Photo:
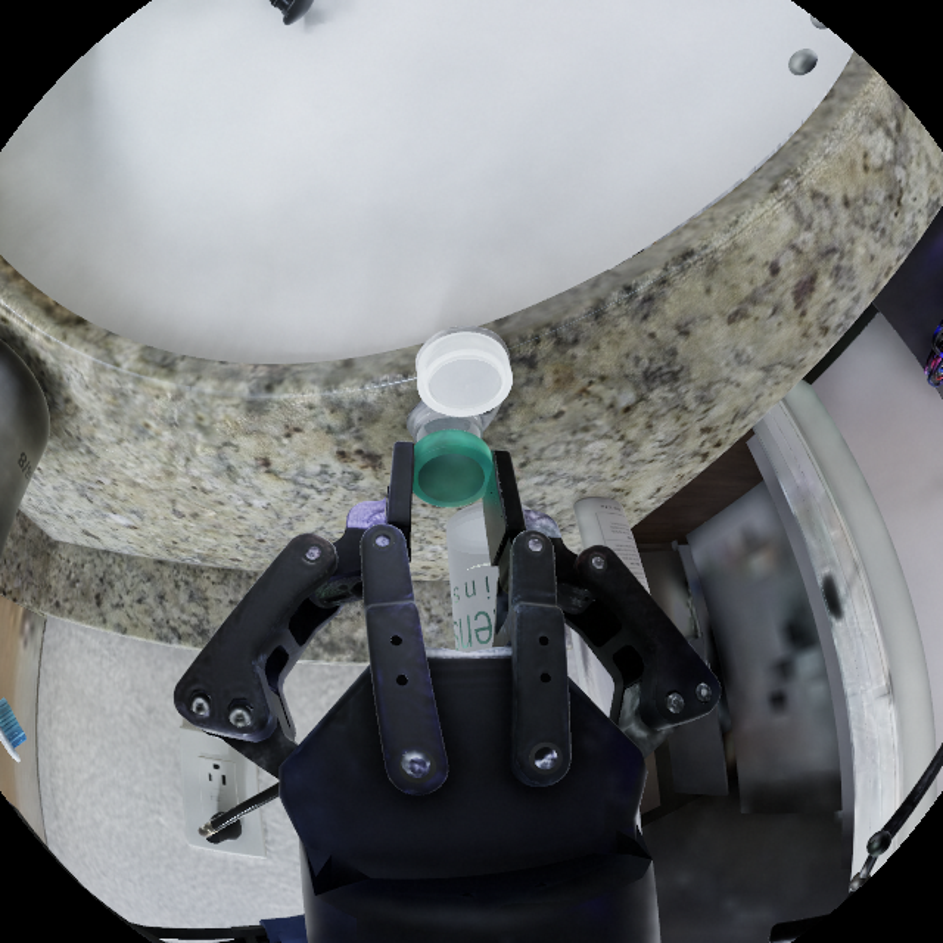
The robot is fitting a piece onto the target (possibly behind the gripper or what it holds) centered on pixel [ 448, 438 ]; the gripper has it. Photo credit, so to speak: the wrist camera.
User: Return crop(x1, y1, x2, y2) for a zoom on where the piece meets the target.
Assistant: crop(360, 380, 510, 530)
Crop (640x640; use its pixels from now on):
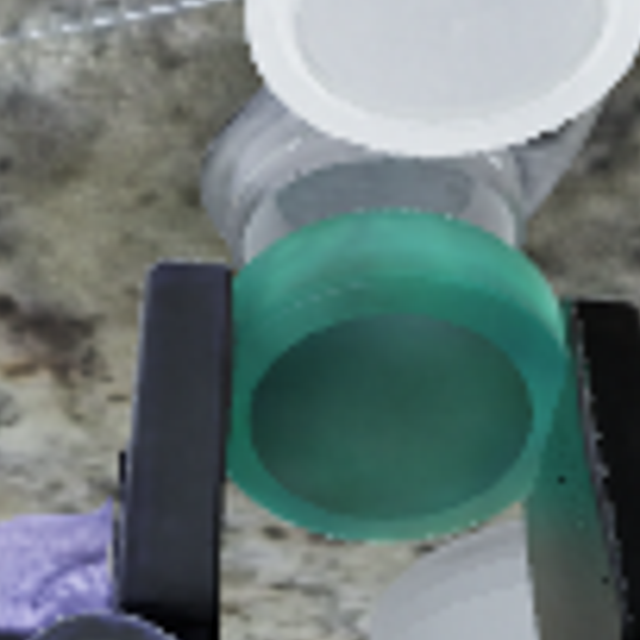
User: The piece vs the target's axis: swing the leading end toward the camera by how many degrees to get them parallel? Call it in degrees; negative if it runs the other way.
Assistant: 15
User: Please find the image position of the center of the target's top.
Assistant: (379, 248)
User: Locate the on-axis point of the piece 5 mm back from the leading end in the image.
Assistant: (389, 389)
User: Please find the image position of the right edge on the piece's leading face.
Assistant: (564, 338)
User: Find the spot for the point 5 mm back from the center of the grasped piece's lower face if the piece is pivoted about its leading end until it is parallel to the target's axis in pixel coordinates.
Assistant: (390, 399)
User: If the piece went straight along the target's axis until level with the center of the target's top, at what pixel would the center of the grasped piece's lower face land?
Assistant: (378, 247)
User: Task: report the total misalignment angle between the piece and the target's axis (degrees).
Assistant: 15 deg
